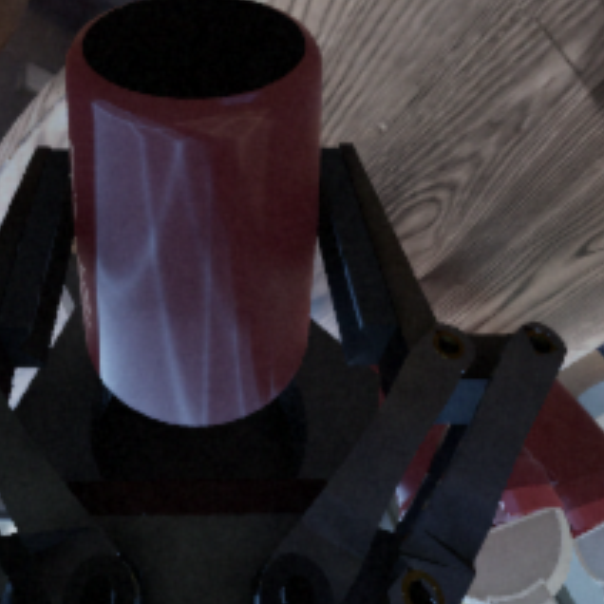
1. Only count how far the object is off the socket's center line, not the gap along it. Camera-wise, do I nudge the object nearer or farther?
nearer
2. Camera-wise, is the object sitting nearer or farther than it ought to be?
farther
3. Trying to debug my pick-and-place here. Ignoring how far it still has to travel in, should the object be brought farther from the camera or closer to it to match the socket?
Closer
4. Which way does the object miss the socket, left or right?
left
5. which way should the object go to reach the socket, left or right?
right
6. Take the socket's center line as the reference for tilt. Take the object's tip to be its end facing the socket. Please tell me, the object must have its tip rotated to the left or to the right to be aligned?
To the left.
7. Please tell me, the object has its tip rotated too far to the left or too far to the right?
Too far to the right.
